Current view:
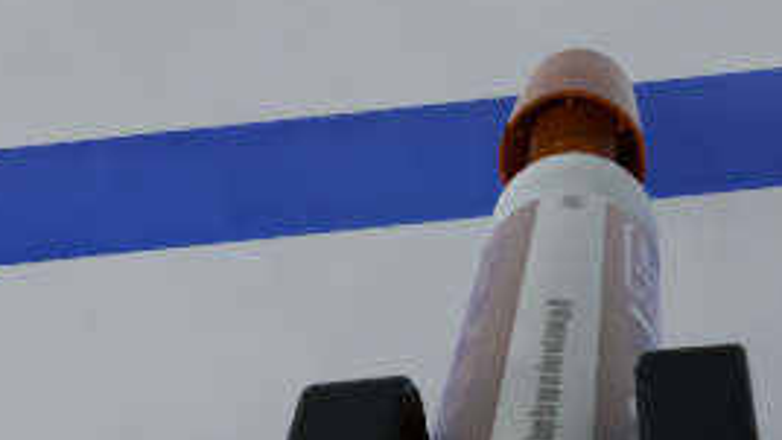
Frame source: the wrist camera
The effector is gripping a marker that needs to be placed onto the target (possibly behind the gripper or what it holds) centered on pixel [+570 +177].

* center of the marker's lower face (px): (574, 233)
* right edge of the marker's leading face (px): (657, 242)
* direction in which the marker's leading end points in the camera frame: [-0.02, -0.14, 0.99]
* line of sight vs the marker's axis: 15°
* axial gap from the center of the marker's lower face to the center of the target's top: 25.2 mm
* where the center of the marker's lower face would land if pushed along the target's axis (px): (584, 149)
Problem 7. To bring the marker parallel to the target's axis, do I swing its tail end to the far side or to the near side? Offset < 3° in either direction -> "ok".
far side
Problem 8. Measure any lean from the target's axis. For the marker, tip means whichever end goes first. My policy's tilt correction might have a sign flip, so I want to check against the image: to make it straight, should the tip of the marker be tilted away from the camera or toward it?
The tip should be tilted toward the camera.
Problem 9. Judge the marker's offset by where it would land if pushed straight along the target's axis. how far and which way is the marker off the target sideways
1.2 mm right
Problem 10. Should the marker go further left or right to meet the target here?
left
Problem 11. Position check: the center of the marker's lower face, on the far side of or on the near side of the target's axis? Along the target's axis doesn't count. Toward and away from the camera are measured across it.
near side
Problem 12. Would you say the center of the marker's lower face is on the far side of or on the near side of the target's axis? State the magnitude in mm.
near side, 3.8 mm
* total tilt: 8°
